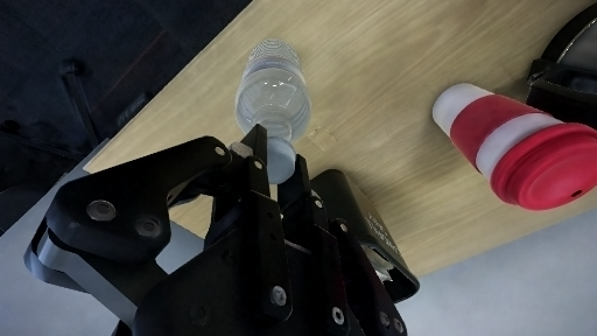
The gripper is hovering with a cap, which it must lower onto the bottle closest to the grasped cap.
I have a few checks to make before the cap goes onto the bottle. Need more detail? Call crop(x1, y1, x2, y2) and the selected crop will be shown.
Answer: crop(220, 80, 340, 200)
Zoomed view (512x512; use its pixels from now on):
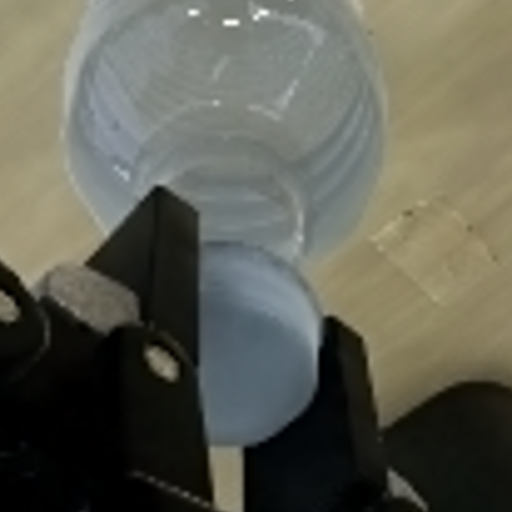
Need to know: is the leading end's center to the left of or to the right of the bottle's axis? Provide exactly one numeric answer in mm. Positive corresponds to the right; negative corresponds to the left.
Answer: 0.1
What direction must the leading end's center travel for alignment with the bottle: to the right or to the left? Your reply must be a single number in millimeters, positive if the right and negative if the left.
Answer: -0.1
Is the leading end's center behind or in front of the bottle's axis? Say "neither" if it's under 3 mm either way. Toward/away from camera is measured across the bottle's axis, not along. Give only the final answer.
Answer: neither
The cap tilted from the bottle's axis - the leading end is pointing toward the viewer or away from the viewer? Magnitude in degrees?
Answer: 4° toward
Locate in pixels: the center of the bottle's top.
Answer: (224, 234)
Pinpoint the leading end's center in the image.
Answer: (223, 325)
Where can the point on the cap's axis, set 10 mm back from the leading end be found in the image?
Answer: (220, 370)
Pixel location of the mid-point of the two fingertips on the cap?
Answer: (225, 303)
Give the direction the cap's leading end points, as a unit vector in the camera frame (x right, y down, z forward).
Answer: [-0.03, -0.65, 0.76]
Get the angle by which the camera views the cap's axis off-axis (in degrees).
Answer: 38
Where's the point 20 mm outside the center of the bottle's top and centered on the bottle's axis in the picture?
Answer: (223, 300)
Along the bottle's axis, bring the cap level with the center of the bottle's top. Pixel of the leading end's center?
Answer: (225, 235)
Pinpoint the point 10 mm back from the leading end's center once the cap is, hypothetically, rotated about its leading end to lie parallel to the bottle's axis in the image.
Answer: (223, 366)
